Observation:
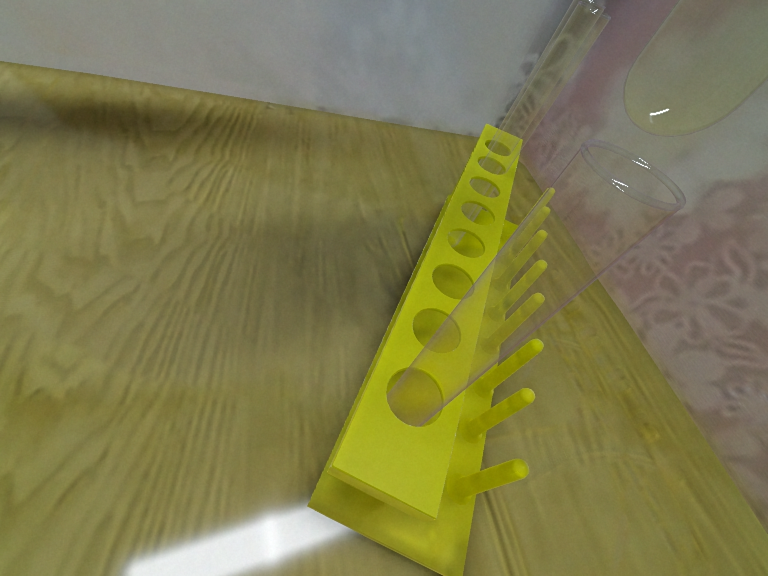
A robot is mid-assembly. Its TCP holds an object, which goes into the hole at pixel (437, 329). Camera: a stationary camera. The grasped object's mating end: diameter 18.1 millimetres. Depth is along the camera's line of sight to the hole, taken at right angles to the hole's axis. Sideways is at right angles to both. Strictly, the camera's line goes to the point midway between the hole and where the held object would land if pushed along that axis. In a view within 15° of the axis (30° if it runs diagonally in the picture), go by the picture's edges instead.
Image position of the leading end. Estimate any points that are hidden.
(643, 129)
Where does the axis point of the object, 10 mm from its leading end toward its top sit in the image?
(692, 73)
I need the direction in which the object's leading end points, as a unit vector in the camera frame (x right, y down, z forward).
[-0.25, 0.60, 0.76]
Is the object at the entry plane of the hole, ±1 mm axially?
no
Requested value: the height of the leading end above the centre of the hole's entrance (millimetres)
96.5
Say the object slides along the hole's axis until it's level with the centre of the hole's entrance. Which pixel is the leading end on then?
(448, 353)
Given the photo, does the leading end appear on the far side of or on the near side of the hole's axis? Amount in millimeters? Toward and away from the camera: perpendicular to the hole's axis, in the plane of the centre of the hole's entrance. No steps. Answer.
5.9 mm to the near side
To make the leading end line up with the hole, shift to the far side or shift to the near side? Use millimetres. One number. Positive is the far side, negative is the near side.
5.9
